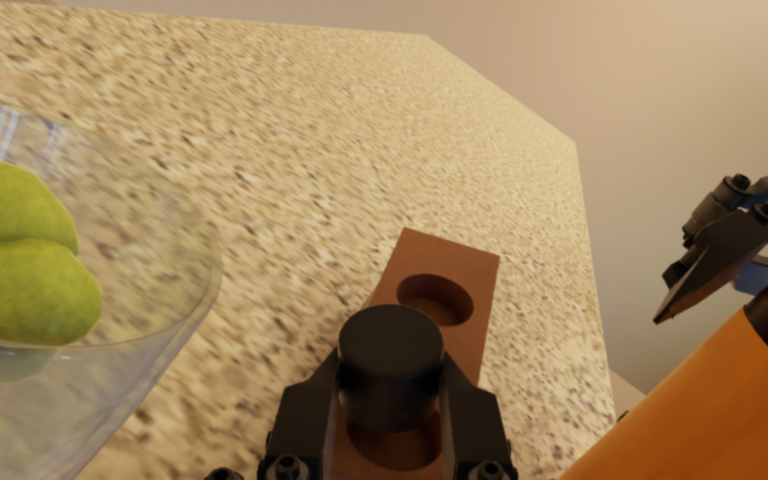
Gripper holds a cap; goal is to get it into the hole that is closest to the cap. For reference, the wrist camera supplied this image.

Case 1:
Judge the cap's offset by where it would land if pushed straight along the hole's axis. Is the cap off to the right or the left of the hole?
It's off to the left.
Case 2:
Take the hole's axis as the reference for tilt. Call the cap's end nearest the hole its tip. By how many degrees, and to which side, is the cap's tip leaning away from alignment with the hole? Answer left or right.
9 degrees, right
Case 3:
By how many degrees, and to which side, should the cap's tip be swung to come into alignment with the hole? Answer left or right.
9 degrees, left
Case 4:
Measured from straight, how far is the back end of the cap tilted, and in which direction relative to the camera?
2°, toward the camera
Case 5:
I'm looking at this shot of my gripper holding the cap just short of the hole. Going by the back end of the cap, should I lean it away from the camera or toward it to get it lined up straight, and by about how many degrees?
Away from the camera, 2°
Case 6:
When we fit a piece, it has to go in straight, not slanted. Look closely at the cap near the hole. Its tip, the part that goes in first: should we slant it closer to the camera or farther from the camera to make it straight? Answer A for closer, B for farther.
A
